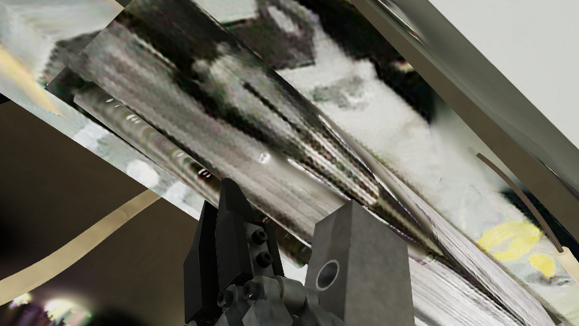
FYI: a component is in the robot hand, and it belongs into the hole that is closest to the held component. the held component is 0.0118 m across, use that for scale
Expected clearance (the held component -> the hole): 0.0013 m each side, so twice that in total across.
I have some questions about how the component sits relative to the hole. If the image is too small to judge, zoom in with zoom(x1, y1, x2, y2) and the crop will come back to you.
zoom(250, 220, 350, 320)
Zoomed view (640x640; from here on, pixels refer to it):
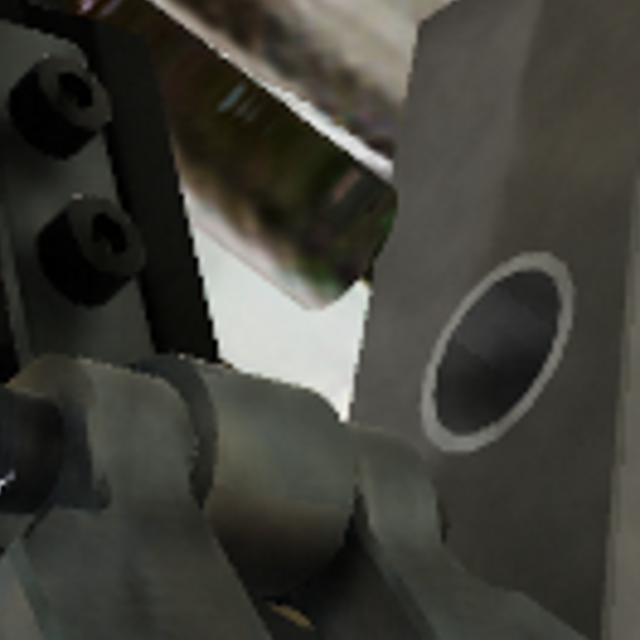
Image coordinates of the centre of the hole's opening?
[496, 350]
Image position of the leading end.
[347, 245]
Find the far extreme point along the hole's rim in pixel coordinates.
[457, 322]
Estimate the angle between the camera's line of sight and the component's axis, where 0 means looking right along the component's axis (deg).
67°
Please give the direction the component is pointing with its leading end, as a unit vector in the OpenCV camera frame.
[0.76, 0.62, 0.20]
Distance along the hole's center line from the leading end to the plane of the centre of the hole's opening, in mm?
14.3 mm
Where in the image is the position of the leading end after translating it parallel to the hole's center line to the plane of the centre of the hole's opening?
[478, 339]
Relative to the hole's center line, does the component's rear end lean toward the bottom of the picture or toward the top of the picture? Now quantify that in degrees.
up, 1°
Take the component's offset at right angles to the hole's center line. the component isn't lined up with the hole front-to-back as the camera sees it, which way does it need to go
forward, toward the camera
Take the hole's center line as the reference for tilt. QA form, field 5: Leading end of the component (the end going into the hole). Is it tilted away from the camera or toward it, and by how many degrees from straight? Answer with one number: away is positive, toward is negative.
-3°
